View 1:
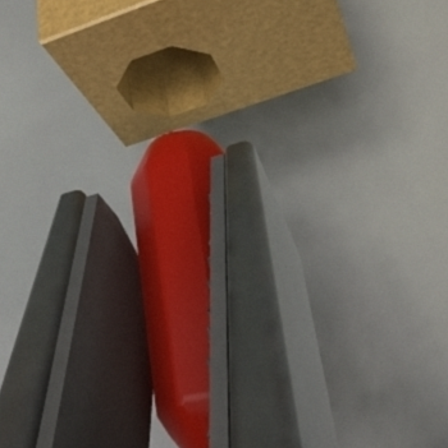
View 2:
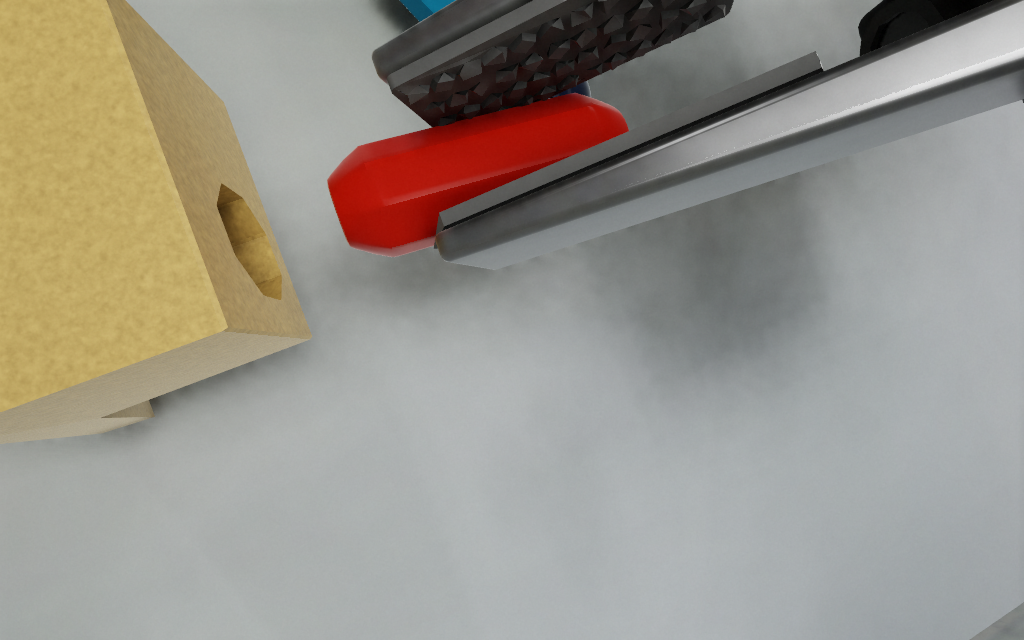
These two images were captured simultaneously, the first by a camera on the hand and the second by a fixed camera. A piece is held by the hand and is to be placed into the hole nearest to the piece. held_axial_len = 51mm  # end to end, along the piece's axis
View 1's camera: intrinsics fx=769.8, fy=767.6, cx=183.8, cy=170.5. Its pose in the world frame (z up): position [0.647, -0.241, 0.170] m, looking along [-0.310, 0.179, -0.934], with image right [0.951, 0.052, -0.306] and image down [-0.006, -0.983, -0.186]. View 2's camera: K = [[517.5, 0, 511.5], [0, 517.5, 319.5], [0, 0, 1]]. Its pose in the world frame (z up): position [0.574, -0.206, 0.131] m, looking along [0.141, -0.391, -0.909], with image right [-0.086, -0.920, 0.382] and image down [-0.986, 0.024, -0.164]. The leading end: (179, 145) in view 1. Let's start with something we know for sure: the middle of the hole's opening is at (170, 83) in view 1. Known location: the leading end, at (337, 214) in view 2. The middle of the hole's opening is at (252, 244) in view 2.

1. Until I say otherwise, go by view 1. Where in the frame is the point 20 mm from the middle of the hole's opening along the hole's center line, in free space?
(184, 174)
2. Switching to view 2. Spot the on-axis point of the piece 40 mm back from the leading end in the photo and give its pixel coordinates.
(563, 153)
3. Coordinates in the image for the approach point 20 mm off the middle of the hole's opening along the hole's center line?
(373, 201)
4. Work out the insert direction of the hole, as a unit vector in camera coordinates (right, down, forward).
[-0.93, 0.36, -0.10]
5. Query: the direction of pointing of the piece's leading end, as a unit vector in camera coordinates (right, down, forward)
[-0.93, 0.31, -0.21]
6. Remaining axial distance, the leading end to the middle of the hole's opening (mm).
14.0 mm
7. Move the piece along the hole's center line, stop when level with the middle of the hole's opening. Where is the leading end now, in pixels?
(252, 244)
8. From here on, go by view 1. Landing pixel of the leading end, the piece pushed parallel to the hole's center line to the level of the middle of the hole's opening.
(170, 83)
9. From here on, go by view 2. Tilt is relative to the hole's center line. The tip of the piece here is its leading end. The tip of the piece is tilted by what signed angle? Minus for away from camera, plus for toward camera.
+5°
